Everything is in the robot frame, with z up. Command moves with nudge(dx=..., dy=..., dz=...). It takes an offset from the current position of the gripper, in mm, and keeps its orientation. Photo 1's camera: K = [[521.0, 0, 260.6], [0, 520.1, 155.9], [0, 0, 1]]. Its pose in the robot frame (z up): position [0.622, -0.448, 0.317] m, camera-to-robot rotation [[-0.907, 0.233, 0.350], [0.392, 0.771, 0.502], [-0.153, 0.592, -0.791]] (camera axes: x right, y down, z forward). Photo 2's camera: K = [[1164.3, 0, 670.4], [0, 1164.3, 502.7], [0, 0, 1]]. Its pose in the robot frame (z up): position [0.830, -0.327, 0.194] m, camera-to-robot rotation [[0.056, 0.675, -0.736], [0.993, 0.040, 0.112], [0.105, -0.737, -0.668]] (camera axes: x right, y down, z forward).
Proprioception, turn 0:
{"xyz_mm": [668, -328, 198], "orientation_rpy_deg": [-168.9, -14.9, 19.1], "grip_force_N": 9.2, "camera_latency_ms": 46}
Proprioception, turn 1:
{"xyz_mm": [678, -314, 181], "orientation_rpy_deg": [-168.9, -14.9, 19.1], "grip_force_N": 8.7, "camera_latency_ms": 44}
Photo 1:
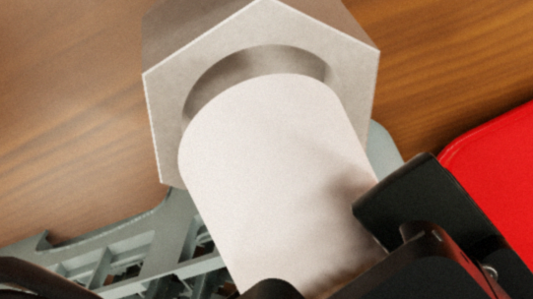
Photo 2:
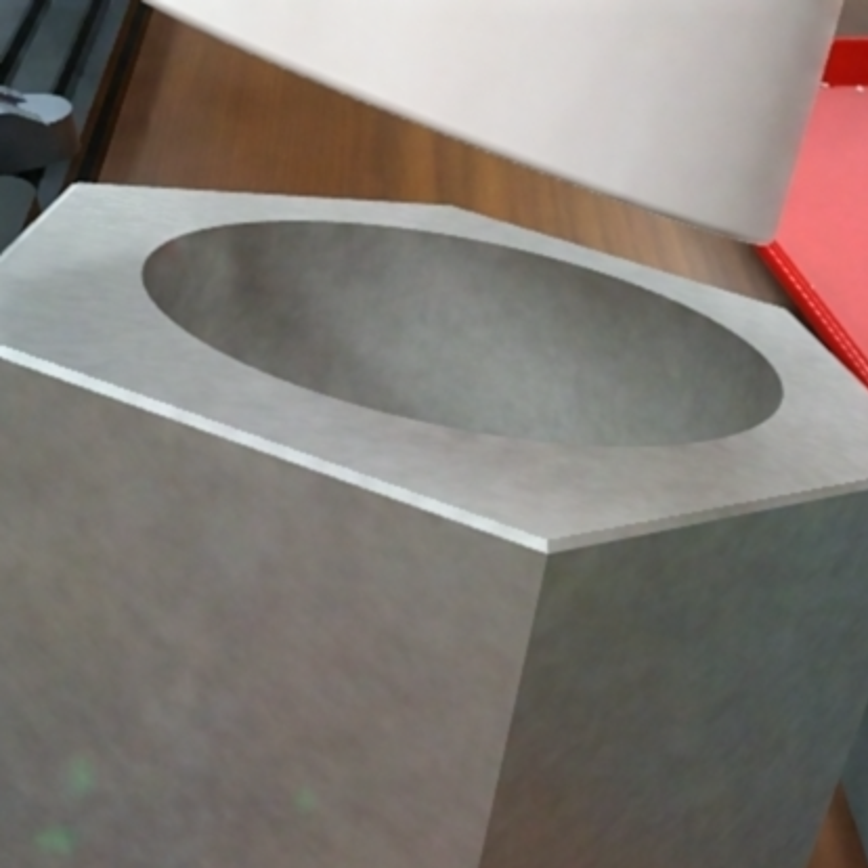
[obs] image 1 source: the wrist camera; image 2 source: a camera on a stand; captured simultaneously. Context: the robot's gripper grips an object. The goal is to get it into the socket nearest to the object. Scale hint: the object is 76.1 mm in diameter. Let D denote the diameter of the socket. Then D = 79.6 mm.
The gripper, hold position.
nudge(dx=0, dy=0, dz=0)
